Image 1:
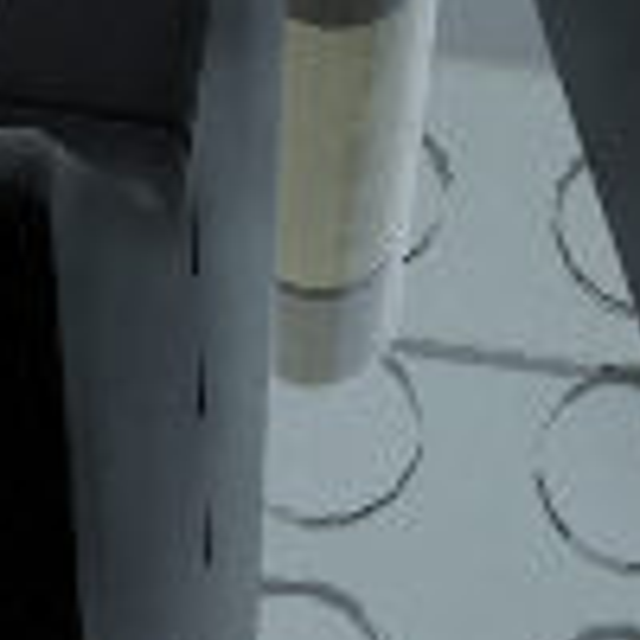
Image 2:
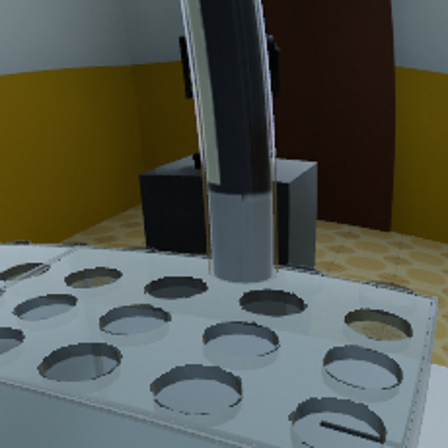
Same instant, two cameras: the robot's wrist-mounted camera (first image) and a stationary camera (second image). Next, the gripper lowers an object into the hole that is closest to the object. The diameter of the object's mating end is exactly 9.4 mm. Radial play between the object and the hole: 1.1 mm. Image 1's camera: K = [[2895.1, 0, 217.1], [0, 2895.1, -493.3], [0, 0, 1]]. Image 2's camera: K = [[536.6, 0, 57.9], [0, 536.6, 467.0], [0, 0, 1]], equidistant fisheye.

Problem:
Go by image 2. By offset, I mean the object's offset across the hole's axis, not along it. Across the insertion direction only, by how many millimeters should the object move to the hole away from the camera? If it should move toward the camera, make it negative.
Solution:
+1.8 mm
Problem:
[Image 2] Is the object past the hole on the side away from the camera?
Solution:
No
